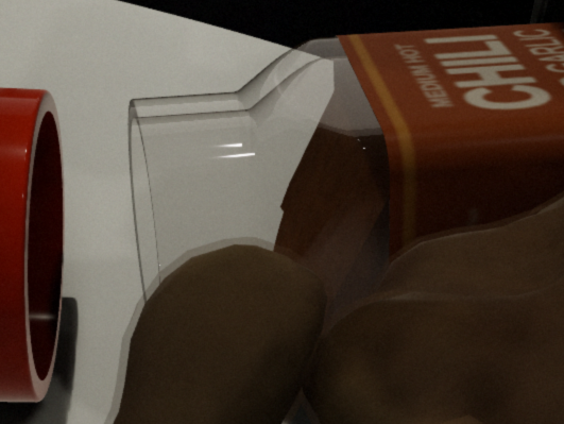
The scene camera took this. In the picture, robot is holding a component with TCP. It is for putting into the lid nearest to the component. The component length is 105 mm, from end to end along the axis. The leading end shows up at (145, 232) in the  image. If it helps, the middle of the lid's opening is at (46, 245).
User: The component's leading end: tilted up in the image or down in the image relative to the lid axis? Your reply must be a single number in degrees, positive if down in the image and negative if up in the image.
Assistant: 7

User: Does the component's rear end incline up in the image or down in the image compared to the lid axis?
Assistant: Up

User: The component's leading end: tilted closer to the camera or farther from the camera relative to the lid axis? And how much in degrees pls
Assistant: Farther, 3°

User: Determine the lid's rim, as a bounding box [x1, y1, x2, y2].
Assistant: [26, 110, 61, 379]

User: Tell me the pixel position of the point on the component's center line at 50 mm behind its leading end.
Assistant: (479, 201)

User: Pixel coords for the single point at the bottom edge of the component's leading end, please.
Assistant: (158, 364)

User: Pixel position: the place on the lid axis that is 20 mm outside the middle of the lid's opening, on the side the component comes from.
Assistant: (187, 248)

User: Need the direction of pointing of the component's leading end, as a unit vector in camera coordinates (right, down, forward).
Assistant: [-0.98, 0.10, -0.16]

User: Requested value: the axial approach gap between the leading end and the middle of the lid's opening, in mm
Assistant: 14 mm

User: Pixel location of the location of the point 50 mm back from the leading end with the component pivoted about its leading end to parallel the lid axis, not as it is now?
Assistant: (475, 242)

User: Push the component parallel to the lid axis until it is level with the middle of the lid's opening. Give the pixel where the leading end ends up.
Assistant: (43, 229)

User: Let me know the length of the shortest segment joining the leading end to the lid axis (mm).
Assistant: 4 mm
